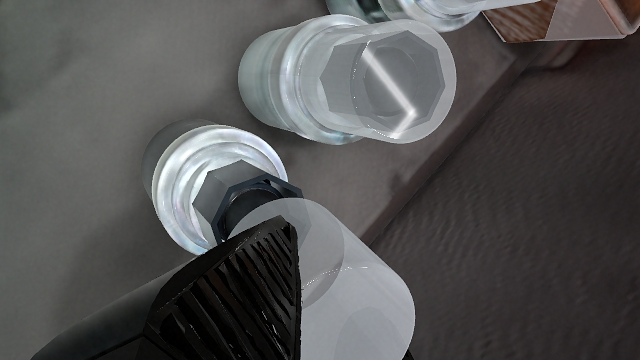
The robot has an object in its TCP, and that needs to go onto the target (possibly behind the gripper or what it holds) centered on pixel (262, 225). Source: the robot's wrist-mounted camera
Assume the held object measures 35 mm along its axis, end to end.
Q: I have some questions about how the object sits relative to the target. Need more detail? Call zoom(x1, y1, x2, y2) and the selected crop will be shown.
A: zoom(140, 130, 370, 360)
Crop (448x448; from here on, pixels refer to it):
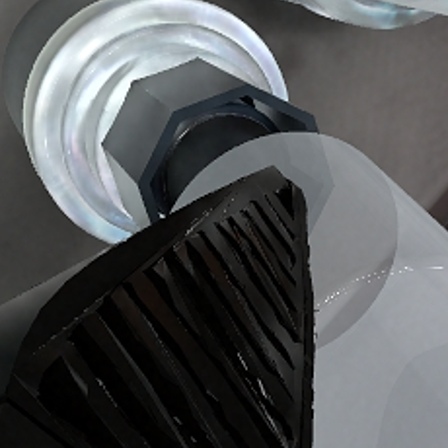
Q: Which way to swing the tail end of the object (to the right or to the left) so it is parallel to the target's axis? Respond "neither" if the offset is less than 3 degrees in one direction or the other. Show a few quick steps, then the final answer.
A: Leading end at [282, 251]
30 mm back along its center line: [377, 379]
If it were straight, that would be at [382, 339]
The difference has a component of 3.5 px to the left
At about 9.3 px/mm, that's 3.5 / 9.3 = 0.4 mm
Its tail end leans asin(0.4 / 30) = 1° that way, so its leading end points to the right
Final answer: neither
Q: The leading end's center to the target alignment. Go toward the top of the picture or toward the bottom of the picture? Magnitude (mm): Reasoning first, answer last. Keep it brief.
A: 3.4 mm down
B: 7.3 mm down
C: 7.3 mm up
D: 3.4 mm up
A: Leading end at [282, 251], target at [239, 185]
Gap along the axis ≈ 6.2 mm
Pushed straight on, it lands at [266, 236]
Its miss has a component of 54.9 px toward the bottom of the picture
Scale that way ≈ 7.57 px/mm
Offset = 54.9 / 7.57 = 7.3 mm
Final answer: C
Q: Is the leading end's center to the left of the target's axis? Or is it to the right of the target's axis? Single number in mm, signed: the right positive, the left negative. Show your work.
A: Leading end at [282, 251], target at [239, 185]
Gap along the axis ≈ 6.2 mm
Pushed straight on, it lands at [266, 236]
Its miss has a component of 26.6 px to the right
Scale that way ≈ 7.55 px/mm
Offset = 26.6 / 7.55 = 3.5 mm
Final answer: 3.5
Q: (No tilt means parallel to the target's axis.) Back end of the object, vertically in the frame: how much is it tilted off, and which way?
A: 8°, down
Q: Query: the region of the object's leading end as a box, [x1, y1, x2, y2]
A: [158, 131, 398, 363]
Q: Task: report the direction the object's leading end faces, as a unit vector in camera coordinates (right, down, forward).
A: [-0.37, -0.31, 0.88]
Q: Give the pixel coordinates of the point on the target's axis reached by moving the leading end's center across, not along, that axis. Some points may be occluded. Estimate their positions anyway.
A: [254, 197]
